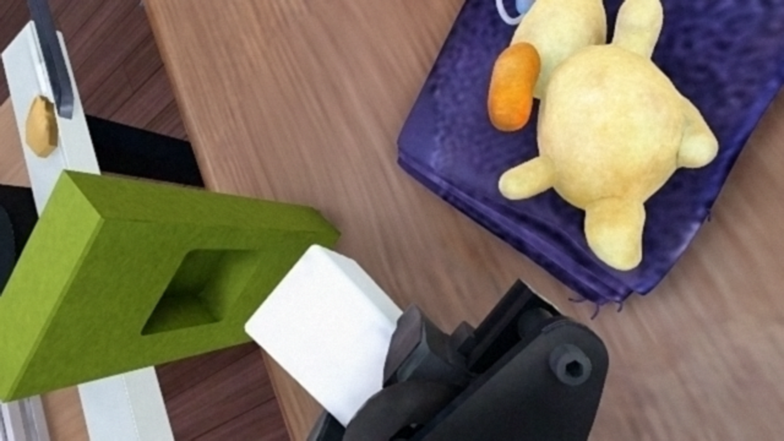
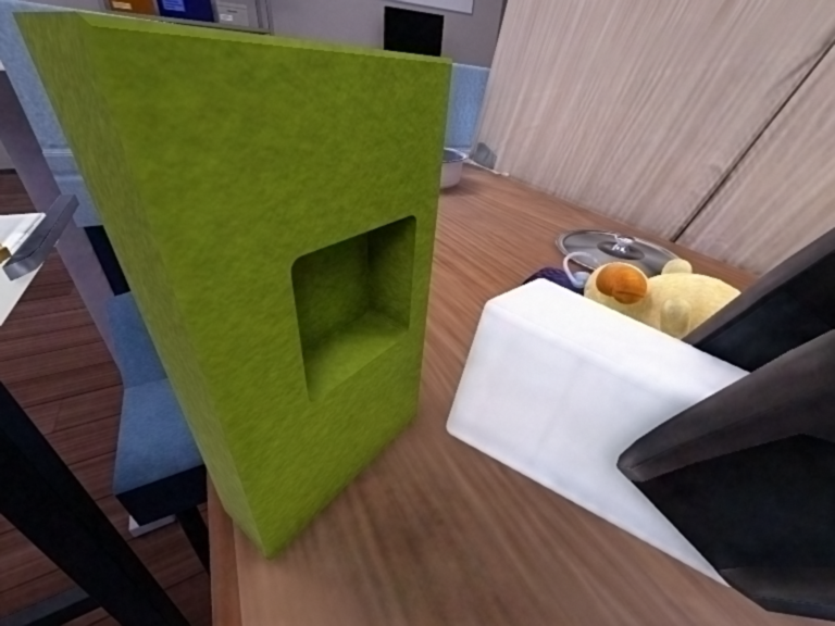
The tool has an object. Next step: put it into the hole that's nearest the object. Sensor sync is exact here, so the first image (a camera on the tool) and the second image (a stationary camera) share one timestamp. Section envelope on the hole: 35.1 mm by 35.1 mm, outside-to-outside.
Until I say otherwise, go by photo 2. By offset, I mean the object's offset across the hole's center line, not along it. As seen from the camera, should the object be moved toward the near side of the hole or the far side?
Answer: near
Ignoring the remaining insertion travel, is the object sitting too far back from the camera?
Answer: Yes.
